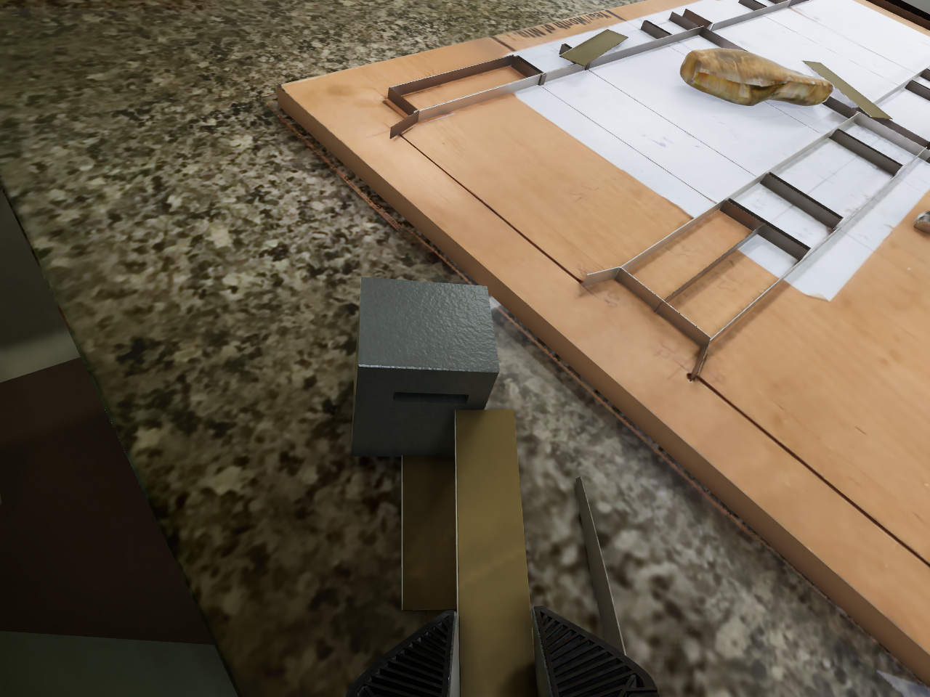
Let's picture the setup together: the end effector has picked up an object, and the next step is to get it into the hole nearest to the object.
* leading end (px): (484, 410)
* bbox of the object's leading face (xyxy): [455, 409, 513, 411]
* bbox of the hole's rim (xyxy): [393, 392, 468, 403]
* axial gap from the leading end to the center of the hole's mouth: 1.9 mm
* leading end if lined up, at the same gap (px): (431, 402)
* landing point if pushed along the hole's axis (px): (483, 406)
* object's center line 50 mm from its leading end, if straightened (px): (499, 532)

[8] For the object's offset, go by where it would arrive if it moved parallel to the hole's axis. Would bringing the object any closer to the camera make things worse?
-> No

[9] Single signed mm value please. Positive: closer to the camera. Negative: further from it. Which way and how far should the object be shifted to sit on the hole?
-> 9.5

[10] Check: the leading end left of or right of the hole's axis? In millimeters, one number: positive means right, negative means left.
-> 20.5

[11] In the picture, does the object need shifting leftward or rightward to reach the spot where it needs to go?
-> It needs shifting leftward.

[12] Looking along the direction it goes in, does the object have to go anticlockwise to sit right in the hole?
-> No

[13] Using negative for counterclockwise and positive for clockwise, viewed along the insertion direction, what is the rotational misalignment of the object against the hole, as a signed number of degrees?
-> -11°

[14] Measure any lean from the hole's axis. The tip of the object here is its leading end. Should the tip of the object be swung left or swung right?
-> It should be swung left.

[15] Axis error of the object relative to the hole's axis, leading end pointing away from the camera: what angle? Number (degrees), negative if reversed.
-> 0
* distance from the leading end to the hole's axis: 22.6 mm
